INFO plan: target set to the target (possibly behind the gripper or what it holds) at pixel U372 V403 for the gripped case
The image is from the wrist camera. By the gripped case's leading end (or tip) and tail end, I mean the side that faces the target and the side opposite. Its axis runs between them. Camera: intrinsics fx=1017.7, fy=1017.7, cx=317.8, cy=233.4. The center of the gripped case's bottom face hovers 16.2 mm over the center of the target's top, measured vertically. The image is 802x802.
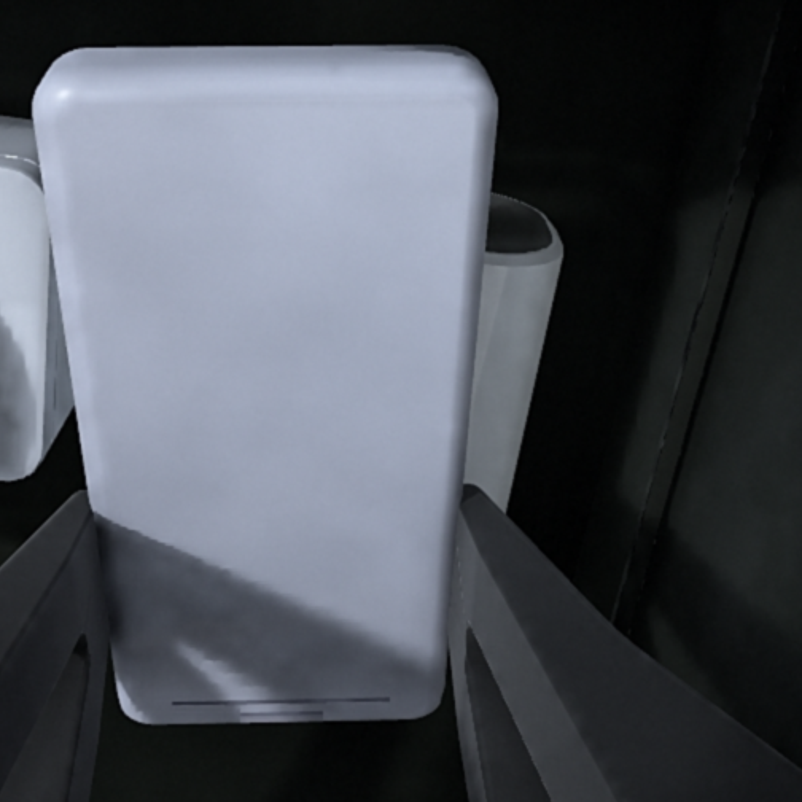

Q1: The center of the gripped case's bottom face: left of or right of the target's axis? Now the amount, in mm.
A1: 10.6 mm left
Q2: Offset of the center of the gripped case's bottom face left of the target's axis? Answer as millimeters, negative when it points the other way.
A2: 10.6
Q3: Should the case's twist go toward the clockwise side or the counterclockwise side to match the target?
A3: clockwise
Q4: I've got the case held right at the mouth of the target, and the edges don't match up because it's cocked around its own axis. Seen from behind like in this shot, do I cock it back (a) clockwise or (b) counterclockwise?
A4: a
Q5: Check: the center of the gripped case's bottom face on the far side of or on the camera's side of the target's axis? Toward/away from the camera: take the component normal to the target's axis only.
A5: camera's side
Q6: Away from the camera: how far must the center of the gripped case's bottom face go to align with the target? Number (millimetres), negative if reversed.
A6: 5.7
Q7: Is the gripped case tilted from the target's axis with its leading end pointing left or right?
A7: left
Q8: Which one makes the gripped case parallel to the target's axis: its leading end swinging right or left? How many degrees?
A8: 5° right
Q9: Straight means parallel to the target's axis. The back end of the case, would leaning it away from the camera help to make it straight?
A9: No
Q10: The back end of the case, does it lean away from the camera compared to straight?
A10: Yes
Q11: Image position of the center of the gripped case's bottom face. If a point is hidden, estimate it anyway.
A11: (275, 421)
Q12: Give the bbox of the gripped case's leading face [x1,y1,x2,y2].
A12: [38, 42, 492, 682]
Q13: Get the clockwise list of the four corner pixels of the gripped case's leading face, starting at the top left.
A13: (38, 45), (492, 42), (437, 676), (126, 682)
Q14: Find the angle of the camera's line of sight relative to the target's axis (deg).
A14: 29
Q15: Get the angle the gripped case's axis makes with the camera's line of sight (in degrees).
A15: 40
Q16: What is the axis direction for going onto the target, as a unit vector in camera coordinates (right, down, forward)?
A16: [0.06, -0.34, 0.94]
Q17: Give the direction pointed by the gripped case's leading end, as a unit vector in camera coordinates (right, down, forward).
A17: [-0.02, -0.49, 0.87]
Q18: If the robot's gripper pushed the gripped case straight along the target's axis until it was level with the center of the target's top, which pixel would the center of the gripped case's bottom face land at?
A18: (288, 352)
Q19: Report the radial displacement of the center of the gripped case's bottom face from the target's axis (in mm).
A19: 12.1
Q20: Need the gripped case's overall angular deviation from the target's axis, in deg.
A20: 11
